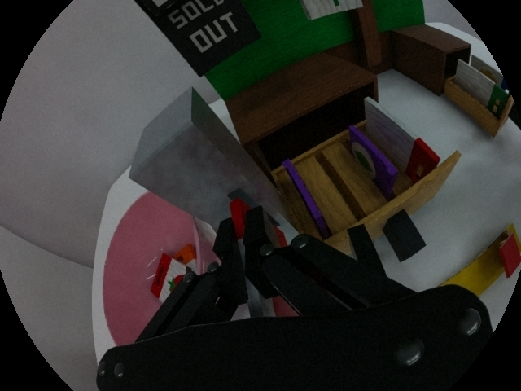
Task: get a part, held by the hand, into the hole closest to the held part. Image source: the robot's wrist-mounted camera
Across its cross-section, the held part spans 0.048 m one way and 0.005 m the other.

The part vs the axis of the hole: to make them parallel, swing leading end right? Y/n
No

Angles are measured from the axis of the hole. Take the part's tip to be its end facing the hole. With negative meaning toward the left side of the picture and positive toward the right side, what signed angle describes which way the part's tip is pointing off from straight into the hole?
+4°

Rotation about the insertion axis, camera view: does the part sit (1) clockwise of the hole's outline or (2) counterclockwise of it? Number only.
2

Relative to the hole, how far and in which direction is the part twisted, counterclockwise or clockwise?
It's twisted 3° counterclockwise.
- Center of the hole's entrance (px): [258, 213]
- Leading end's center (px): [261, 220]
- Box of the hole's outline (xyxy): [226, 187, 280, 229]
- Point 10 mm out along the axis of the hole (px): [264, 229]
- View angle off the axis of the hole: 59°
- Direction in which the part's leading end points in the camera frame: [-0.22, -0.75, 0.62]
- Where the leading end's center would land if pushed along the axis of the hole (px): [259, 214]
